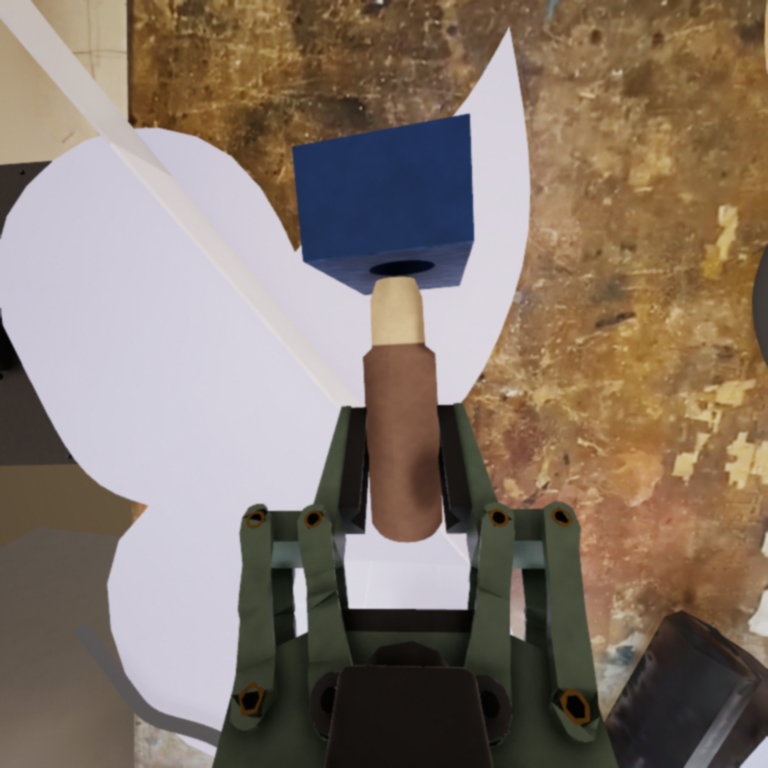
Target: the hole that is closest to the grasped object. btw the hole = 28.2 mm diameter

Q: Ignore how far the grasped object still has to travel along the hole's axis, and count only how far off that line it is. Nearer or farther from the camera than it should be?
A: farther

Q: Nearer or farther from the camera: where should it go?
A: nearer

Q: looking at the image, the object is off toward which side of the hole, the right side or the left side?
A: the left side

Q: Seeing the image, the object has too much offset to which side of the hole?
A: The left
